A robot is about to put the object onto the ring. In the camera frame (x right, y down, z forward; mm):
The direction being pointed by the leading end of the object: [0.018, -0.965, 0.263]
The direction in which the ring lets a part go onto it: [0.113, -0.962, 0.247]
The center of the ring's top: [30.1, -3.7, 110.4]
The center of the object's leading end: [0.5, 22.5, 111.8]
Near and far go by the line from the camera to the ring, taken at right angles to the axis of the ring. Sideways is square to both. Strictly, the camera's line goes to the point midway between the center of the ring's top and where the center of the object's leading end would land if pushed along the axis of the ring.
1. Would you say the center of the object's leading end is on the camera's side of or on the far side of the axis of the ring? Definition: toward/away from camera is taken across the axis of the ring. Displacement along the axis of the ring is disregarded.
Far side

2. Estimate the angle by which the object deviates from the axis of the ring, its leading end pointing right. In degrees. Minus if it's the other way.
-6

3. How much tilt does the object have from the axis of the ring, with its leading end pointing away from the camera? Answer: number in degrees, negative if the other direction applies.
0

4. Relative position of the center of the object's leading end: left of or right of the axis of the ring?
Left
